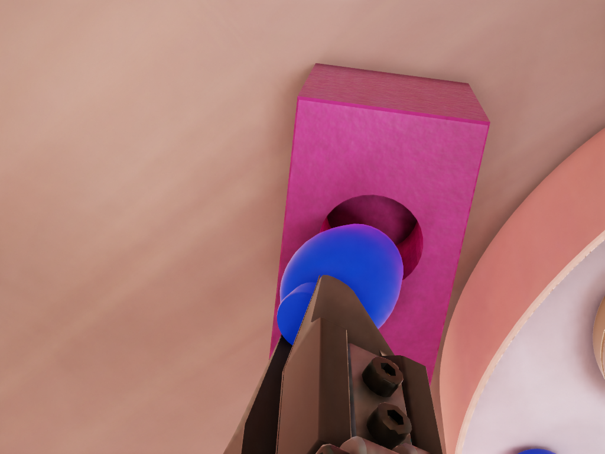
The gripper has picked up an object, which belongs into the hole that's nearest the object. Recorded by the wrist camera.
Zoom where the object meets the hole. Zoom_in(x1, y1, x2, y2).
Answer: zoom_in(270, 150, 490, 370)
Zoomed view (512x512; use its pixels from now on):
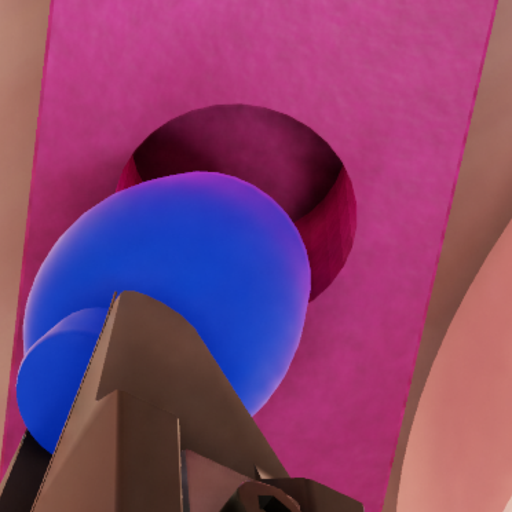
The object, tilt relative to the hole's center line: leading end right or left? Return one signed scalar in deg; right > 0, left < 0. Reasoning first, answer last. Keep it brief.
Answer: Leading end at [212, 268]
10 mm back along its center line: [185, 295]
If it were straight, that would be at [209, 310]
The difference has a component of 24.8 px left
At about 9.35 px/mm, that's 24.8 / 9.35 = 2.7 mm
Its tail end leans asin(2.7 / 10) = 16° that way, so its leading end points right
Final answer: 16
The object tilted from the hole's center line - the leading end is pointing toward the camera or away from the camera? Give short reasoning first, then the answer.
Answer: Leading end at [212, 268]
10 mm back along its center line: [185, 295]
If it were straight, that would be at [209, 310]
The difference has a component of 10.5 px toward the camera
At about 8.28 px/mm, that's 10.5 / 8.28 = 1.3 mm
Its tail end leans asin(1.3 / 10) = 7° that way, so its leading end points away from the camera
Final answer: away
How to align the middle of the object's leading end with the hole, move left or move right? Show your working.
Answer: Leading end at [212, 268], hole at [234, 217]
Gap along the axis ≈ 5.0 mm
Pushed straight in, it lands at [213, 249]
Its miss has a component of 18.5 px left
Scale that way ≈ 8.71 px/mm
Offset = 18.5 / 8.71 = 2.1 mm
Final answer: right
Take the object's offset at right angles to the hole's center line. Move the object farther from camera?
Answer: No
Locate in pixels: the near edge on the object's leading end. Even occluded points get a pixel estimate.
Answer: [221, 169]
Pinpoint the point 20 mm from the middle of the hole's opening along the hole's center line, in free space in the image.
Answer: [230, 298]
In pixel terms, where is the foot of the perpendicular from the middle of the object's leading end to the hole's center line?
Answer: [233, 236]
